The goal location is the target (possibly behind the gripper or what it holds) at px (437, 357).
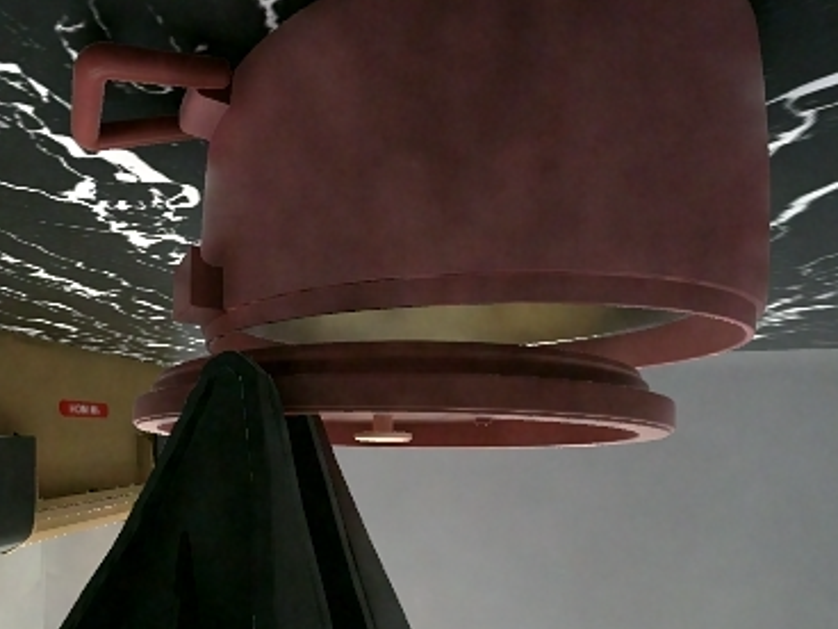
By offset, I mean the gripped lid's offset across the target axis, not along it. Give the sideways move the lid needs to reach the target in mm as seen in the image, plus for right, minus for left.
+18.4 mm
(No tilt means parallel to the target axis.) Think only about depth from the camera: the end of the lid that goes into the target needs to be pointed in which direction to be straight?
Toward the camera
